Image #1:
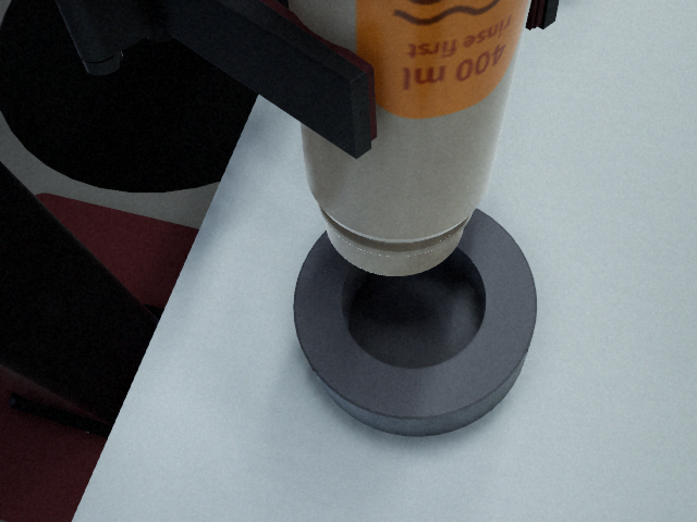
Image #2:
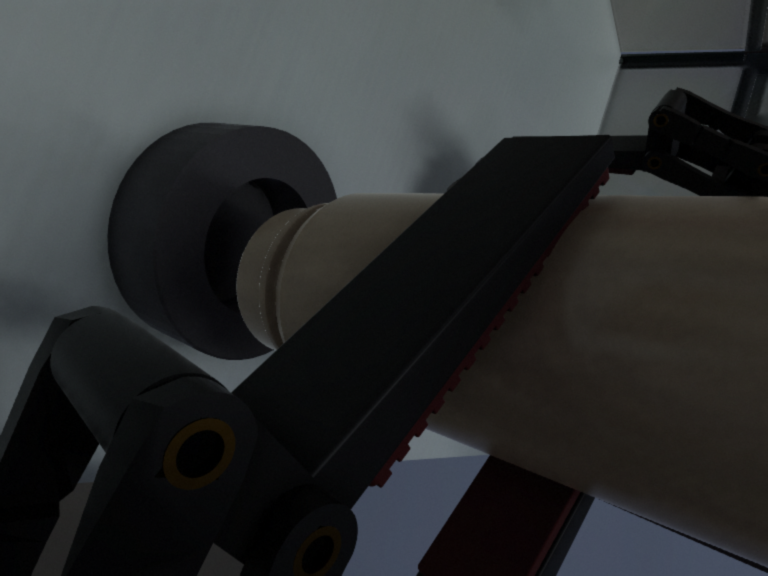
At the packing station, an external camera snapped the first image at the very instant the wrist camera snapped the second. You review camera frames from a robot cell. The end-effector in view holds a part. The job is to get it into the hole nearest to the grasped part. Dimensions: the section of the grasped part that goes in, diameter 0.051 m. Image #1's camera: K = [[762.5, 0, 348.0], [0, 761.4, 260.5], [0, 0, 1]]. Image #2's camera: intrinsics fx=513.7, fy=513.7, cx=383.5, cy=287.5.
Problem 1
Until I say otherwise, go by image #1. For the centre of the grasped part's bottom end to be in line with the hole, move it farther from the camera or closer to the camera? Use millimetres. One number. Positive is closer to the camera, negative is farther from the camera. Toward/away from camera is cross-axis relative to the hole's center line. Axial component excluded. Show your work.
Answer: Image #1: leading end at (394, 217), hole at (412, 298)
Image #2: leading end at (300, 281), hole at (264, 248)
Let g be the gap along the axis, d the offset away from image #1's camera, and s the offset to the right in image #1
s ≈ -3.0 mm
In image #1 it looks 27.9 mm out along the axis: 0.37 g + 0.93 d + 0.01 s = 27.9
In image #2 it looks 13.6 mm out along the axis: 0.68 g - 0.71 d - 0.2 s = 13.6
Solving: g = 35.7 mm, d = 15.8 mm
=> 15.8
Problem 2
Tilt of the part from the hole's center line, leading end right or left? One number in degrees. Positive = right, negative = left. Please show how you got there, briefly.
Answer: Leading end at (394, 217)
50 mm back along its center line: (400, 114)
If it were straight, that would be at (383, 134)
The difference has a component of 19.8 px right
At about 3.57 px/mm, that's 19.8 / 3.57 = 5.5 mm
Its rear end leans asin(5.5 / 50) = 6° that way, so its leading end points left
=> -6
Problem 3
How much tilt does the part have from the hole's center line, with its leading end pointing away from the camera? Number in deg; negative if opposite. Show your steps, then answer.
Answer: Leading end at (394, 217)
50 mm back along its center line: (400, 114)
If it were straight, that would be at (383, 134)
The difference has a component of 18.9 px farther from the camera
At about 2.96 px/mm, that's 18.9 / 2.96 = 6.4 mm
Its rear end leans asin(6.4 / 50) = 7° that way, so its leading end points closer to the camera
=> -7
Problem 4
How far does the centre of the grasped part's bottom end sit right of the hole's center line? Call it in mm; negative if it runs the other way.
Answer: -3.0
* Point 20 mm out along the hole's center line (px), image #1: (410, 277)
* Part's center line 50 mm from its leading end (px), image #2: (418, 304)
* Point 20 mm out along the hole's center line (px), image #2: (301, 258)
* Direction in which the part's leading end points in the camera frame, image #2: [-0.73, -0.13, 0.68]
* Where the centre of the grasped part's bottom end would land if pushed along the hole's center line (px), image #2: (230, 259)
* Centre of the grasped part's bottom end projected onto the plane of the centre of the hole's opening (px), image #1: (400, 261)
